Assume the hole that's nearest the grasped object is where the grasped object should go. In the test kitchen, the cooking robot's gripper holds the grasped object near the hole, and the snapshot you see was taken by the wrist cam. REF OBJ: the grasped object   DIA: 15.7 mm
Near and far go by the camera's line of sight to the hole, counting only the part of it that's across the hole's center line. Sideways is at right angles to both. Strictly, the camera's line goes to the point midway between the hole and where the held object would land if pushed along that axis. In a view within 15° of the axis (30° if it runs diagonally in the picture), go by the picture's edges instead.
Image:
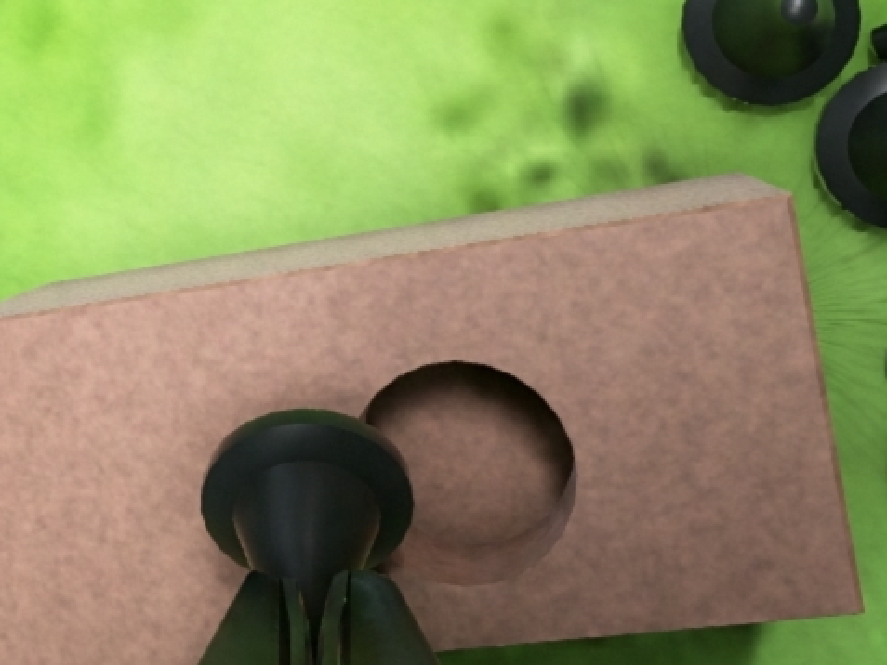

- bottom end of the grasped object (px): (306, 481)
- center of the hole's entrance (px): (459, 473)
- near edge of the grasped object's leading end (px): (351, 406)
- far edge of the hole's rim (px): (414, 574)
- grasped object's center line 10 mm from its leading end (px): (306, 581)
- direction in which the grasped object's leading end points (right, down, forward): [0.04, -0.49, 0.87]
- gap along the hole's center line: 6.7 mm
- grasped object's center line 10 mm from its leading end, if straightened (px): (280, 522)
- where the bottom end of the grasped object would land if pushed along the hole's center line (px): (321, 458)
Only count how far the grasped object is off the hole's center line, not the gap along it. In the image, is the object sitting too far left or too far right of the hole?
Left
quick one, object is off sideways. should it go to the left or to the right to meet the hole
to the right
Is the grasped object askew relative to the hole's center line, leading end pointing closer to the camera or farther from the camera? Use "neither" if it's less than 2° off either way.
closer
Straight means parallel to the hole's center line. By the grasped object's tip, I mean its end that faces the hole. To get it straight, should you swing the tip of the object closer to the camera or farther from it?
farther
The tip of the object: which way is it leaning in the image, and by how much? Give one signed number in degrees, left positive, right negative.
18°
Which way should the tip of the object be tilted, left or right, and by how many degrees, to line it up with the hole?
Right, 18 degrees
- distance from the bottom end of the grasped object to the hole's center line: 11.0 mm
